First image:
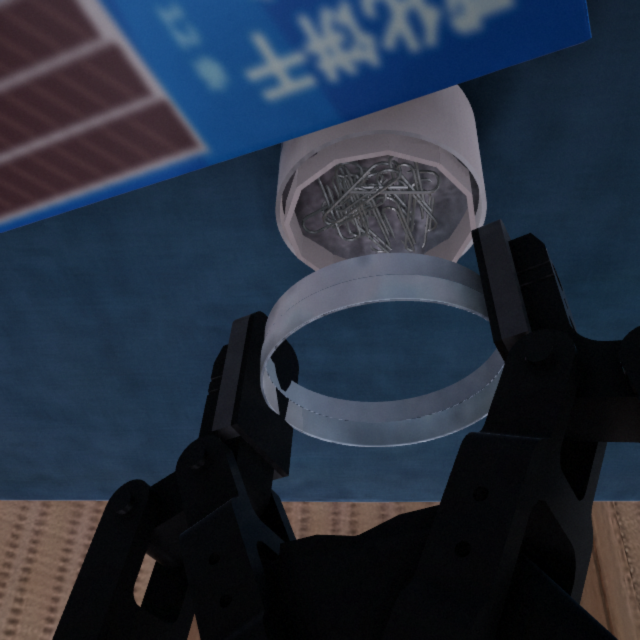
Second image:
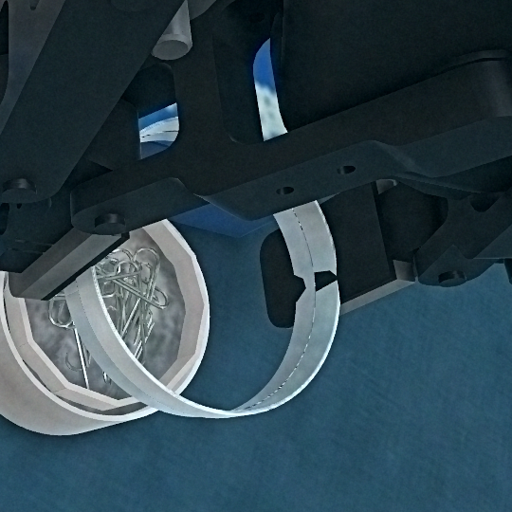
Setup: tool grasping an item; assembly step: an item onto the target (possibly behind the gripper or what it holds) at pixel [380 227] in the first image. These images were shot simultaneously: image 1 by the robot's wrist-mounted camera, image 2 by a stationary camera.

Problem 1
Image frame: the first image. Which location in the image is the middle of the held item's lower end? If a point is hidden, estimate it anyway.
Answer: [384, 336]
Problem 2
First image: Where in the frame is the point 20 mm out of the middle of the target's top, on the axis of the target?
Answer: [381, 284]
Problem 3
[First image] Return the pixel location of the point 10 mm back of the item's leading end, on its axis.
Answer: [387, 370]
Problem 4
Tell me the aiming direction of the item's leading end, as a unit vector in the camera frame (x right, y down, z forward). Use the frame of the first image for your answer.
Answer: [-0.03, -0.77, 0.63]
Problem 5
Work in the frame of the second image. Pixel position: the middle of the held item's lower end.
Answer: [185, 272]
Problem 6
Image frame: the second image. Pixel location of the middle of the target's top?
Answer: [116, 295]
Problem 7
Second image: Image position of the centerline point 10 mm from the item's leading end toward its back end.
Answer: [213, 261]
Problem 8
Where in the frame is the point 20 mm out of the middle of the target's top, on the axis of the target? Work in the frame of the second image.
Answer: [156, 275]
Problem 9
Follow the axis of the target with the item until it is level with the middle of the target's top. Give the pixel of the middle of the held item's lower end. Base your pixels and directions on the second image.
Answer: [113, 306]
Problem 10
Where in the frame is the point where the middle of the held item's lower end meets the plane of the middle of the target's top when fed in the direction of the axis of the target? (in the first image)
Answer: [381, 235]
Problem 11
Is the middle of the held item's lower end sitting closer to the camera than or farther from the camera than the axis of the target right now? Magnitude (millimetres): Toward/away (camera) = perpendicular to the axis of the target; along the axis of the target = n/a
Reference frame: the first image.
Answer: Farther, 2.9 mm
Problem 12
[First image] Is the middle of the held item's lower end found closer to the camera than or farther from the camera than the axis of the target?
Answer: Farther
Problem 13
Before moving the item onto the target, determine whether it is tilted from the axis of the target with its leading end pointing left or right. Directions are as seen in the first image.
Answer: Left
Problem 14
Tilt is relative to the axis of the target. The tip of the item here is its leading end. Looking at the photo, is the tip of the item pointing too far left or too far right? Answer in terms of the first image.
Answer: It's pointing too far left.
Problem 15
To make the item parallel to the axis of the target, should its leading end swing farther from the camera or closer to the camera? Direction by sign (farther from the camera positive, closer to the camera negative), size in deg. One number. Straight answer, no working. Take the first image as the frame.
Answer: 0
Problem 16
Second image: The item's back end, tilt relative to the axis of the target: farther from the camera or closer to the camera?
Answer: Farther
